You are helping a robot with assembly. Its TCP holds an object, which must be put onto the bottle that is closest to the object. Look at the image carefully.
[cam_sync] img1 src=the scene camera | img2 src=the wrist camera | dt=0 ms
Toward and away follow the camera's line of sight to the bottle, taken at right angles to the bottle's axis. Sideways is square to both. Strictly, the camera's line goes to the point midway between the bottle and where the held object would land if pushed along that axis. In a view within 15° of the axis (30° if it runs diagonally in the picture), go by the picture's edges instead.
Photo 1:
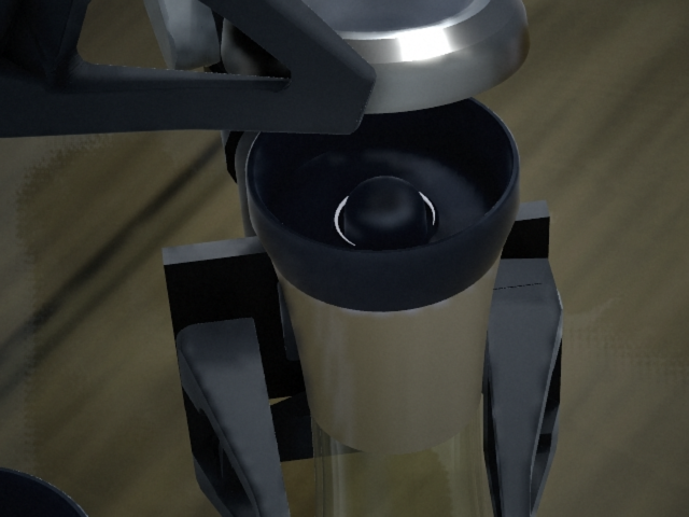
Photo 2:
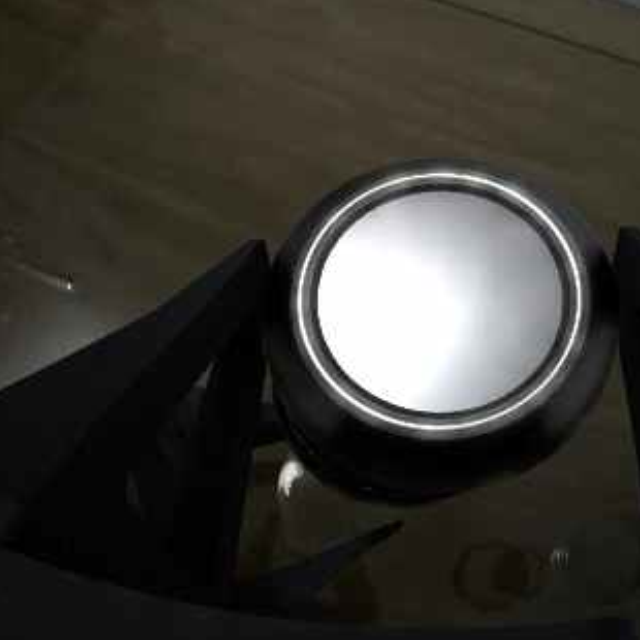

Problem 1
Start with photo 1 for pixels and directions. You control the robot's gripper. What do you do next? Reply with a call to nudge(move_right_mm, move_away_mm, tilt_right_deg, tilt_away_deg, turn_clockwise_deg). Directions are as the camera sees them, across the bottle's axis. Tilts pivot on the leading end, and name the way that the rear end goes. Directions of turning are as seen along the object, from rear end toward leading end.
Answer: nudge(0.1, 0.6, -1, -14, 0)
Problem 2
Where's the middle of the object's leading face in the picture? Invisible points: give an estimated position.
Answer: (375, 48)
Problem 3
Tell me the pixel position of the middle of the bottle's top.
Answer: (382, 162)
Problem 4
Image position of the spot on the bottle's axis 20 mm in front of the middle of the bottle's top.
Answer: (378, 89)
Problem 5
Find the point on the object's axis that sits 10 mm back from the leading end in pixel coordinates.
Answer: (373, 3)
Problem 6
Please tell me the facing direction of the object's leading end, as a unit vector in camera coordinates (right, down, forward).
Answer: [0.04, 0.88, 0.48]
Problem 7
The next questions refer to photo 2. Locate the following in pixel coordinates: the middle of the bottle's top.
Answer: (406, 374)
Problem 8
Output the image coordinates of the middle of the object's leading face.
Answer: (440, 318)
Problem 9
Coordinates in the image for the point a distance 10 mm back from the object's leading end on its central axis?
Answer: (440, 298)
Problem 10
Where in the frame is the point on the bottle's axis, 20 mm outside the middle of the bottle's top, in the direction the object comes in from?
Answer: (424, 342)
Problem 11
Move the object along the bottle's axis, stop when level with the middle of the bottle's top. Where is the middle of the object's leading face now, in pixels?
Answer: (409, 374)
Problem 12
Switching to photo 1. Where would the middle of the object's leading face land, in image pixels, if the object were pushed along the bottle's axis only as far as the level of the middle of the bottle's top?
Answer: (381, 163)
